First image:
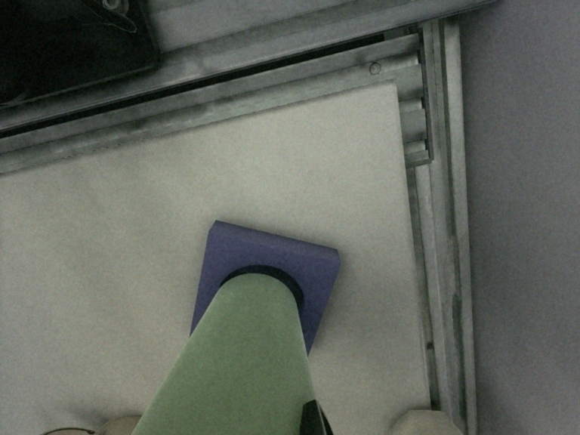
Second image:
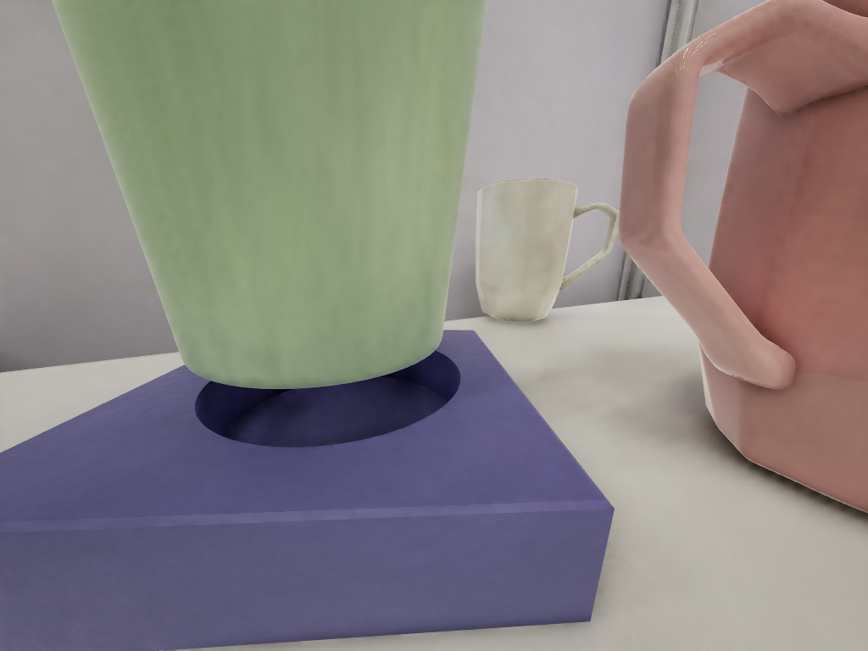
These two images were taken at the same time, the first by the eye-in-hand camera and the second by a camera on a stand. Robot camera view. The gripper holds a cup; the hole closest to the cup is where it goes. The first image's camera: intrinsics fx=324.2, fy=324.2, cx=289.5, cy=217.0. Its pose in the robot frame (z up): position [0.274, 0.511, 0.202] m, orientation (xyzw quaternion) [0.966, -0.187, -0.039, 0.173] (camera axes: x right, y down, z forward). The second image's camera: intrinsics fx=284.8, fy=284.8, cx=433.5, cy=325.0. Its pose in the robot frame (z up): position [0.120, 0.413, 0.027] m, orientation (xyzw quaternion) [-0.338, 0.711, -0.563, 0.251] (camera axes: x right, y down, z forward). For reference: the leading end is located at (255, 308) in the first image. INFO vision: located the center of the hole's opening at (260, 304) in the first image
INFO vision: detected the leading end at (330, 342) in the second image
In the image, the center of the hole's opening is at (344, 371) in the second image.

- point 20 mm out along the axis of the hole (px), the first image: (257, 321)
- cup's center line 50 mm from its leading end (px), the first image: (246, 360)
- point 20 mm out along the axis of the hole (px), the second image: (340, 304)
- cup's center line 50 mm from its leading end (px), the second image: (316, 136)
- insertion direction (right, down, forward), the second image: [-0.02, 0.97, 0.24]
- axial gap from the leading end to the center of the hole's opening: 10 mm
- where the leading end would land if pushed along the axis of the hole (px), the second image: (332, 375)
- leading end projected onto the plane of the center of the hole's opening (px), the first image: (256, 300)
